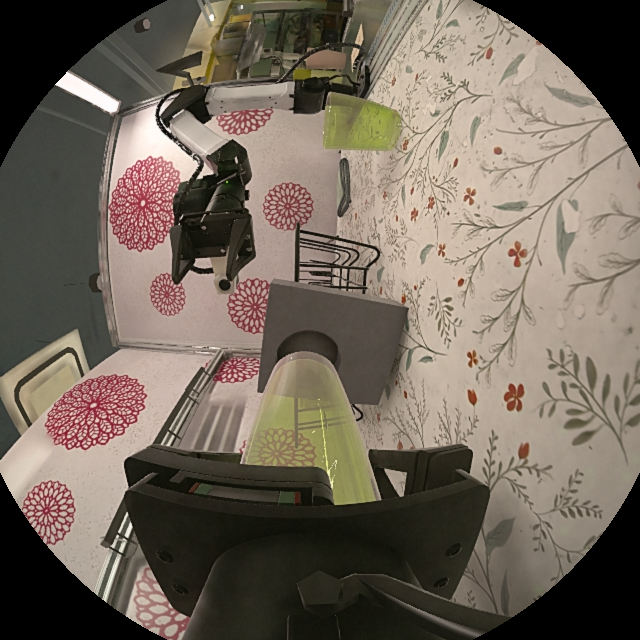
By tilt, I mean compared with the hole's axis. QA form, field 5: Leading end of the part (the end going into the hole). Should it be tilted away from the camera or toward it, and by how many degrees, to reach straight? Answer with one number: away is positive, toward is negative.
7°
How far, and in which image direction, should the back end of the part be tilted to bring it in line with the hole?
2° to the right
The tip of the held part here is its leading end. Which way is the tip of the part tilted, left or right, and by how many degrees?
Right, 2 degrees
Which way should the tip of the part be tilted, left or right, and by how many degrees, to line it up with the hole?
Left, 2 degrees
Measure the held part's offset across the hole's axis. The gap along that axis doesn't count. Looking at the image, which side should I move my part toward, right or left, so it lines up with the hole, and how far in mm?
Right, 5.2 mm
